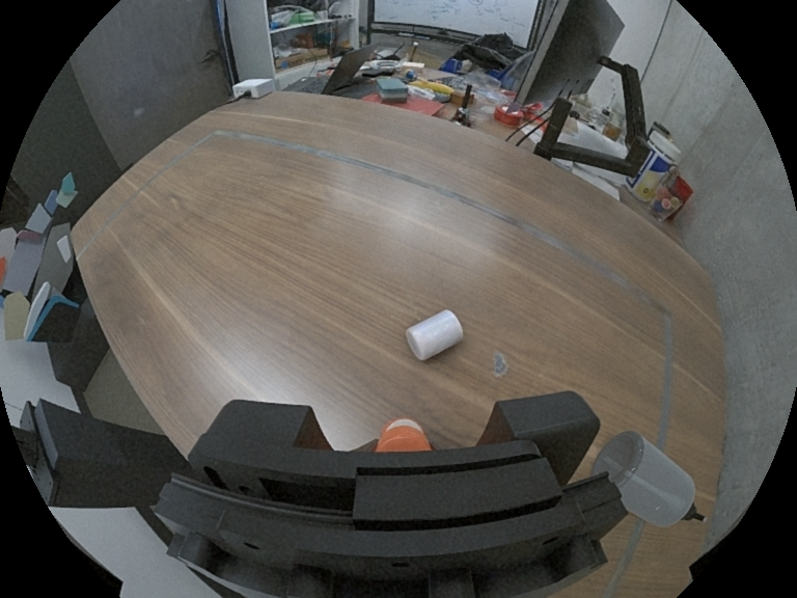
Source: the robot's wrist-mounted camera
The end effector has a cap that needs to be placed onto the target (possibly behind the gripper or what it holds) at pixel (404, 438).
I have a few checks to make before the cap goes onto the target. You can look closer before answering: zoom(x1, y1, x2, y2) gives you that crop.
zoom(340, 400, 460, 520)
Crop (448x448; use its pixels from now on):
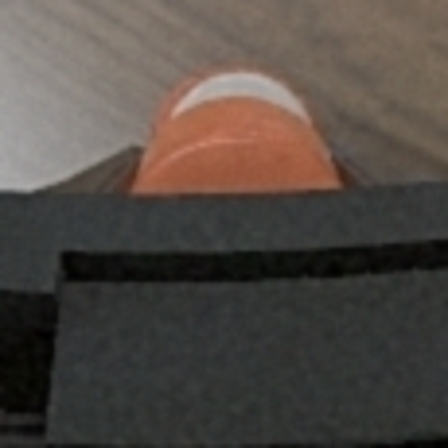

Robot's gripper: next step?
Swing the cap's back end 4° to the right and 13° toward the top of the picture, pivoting on its leading end. Shift the cap 1.4 mm to the right and 6.7 mm toward the top of the picture. Then guide it straight on.
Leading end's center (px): [236, 187]
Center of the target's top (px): [240, 143]
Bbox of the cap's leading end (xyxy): [138, 95, 334, 275]
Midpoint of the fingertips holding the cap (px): [229, 166]
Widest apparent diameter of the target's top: 151 px
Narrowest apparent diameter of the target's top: 142 px
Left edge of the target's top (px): [164, 143]
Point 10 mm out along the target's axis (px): [245, 141]
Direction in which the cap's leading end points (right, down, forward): [0.02, 0.29, 0.96]

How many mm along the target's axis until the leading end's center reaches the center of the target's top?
Unclear when looking along the axis: probably 6 to 23 mm. A look from the side would settle it.
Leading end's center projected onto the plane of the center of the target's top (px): [231, 186]
